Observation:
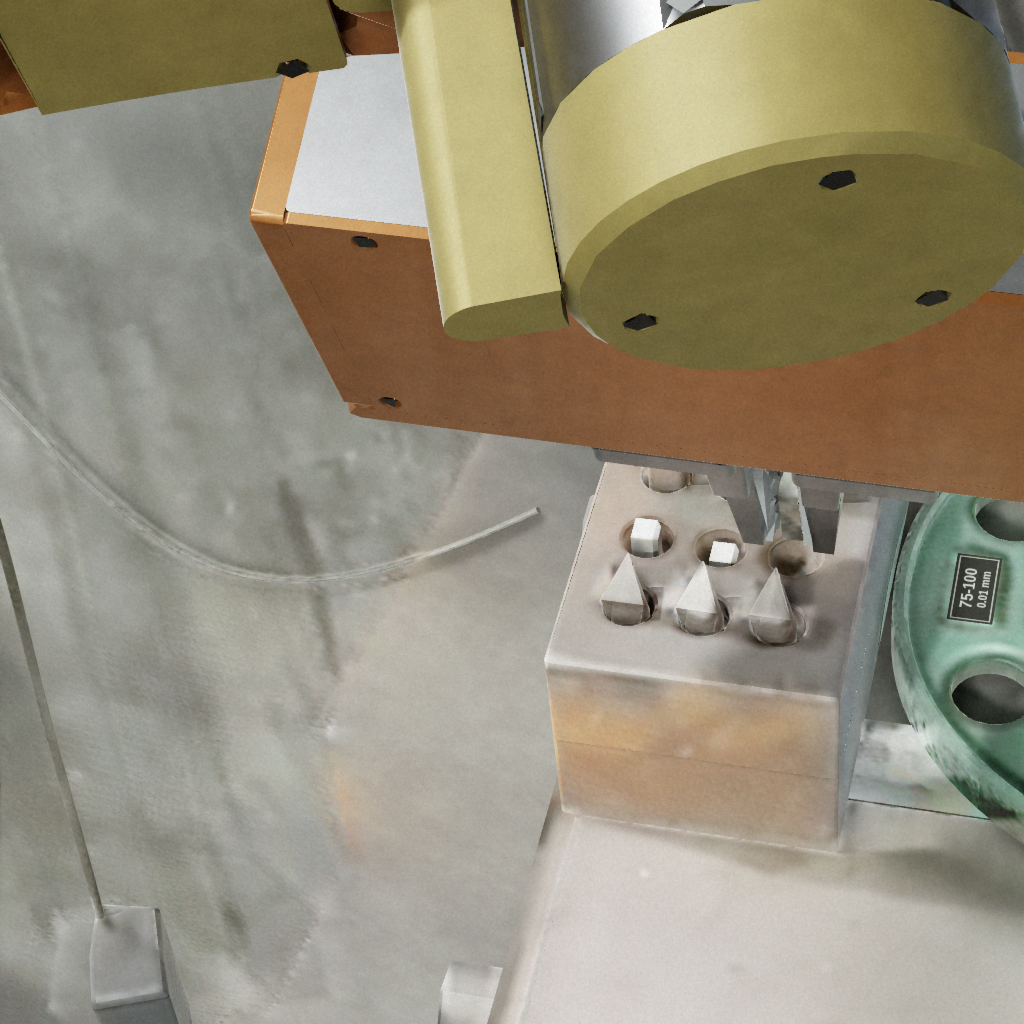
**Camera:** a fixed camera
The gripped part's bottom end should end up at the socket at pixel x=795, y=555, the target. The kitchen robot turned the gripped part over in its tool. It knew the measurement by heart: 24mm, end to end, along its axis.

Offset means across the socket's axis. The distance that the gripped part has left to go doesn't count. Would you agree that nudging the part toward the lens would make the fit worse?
Yes
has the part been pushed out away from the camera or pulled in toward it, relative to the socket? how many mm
pulled in toward the camera, 6 mm
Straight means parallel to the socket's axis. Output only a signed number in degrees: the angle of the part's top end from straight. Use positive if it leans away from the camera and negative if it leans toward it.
-20
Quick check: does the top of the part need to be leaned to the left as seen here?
No.
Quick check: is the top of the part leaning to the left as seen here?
Yes.
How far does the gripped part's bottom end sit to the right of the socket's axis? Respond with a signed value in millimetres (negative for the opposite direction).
1
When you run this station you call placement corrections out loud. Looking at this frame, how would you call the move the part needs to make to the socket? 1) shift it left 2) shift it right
1
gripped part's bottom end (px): [798, 527]
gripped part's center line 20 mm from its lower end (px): [794, 491]
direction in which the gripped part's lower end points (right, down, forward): [0.14, 0.39, 0.91]
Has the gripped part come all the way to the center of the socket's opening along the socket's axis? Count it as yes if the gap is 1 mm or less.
no
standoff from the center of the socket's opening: 16 mm
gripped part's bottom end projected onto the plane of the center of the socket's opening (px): [798, 575]
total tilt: 20°
